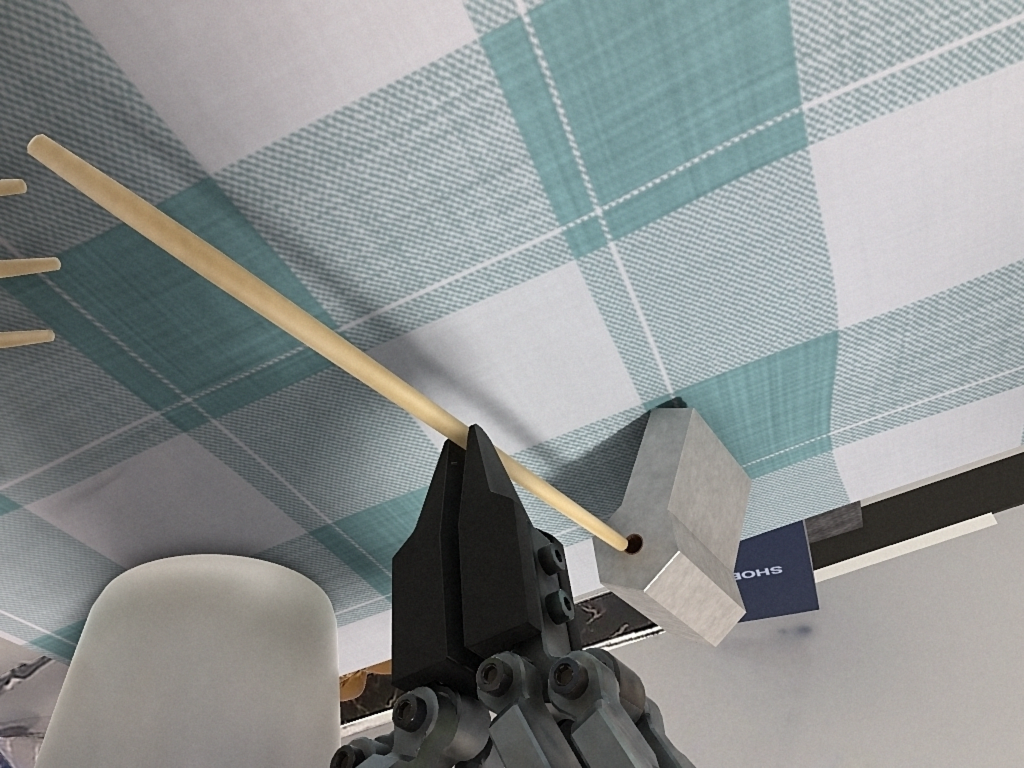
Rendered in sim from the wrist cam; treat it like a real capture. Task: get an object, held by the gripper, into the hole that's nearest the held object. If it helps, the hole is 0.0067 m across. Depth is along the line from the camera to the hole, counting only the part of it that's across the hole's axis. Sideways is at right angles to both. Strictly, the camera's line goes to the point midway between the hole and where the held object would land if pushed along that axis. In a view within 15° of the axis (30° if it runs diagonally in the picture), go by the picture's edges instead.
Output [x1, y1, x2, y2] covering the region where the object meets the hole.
[570, 490, 670, 590]
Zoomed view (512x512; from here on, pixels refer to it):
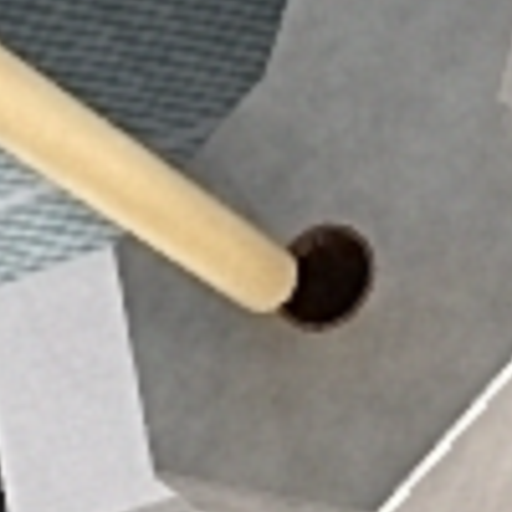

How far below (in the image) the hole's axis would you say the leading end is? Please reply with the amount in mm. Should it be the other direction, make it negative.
2.5

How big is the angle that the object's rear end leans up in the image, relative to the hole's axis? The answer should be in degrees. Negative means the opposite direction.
-2

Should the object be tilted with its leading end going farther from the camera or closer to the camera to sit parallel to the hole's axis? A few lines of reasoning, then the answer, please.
If it were straight, the object would be seen about 37° from end-on
It's seen about 26° from end-on
Its rear end leans 37 - 26 = 11° closer to the camera, so its leading end points farther from the camera
Final answer: closer

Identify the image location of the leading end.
[265, 277]

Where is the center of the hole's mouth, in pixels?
[323, 277]

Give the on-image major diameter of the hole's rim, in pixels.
101 px

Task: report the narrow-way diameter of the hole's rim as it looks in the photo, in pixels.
83 px

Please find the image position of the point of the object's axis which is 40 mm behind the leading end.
[12, 104]

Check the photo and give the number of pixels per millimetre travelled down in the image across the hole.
14.8

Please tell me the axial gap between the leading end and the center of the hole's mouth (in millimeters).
0.4 mm

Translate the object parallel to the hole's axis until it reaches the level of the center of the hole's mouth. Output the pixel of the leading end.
[268, 280]
